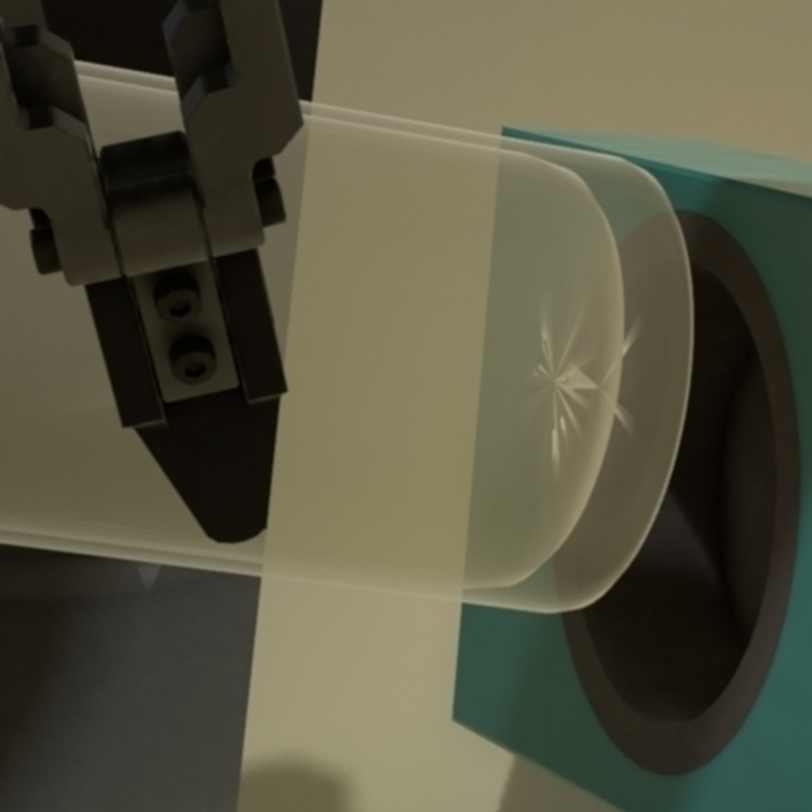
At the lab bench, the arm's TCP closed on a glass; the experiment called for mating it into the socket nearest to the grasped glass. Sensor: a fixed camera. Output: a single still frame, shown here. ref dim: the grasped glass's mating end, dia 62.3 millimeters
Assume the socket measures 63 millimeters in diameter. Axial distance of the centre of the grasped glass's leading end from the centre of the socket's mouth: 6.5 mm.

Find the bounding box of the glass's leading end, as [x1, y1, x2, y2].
[522, 172, 700, 606]
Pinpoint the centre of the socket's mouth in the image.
(668, 492)
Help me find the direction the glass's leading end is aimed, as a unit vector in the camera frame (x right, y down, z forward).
[0.91, 0.13, 0.40]
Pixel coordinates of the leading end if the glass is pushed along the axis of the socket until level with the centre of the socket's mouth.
(650, 390)
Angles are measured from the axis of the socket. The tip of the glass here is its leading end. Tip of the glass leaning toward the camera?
Yes
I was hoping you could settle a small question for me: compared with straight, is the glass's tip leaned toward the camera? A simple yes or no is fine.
Yes
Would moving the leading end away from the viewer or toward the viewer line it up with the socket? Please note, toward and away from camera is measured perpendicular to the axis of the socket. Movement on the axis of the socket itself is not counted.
Toward
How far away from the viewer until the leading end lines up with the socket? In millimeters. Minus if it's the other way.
-6.3
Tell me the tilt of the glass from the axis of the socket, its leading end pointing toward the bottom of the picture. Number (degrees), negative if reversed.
6
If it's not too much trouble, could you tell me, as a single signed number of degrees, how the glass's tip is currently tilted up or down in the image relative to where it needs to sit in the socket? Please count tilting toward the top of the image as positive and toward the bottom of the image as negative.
-6°
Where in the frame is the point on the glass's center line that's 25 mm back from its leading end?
(436, 363)
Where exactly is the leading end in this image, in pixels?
(607, 389)
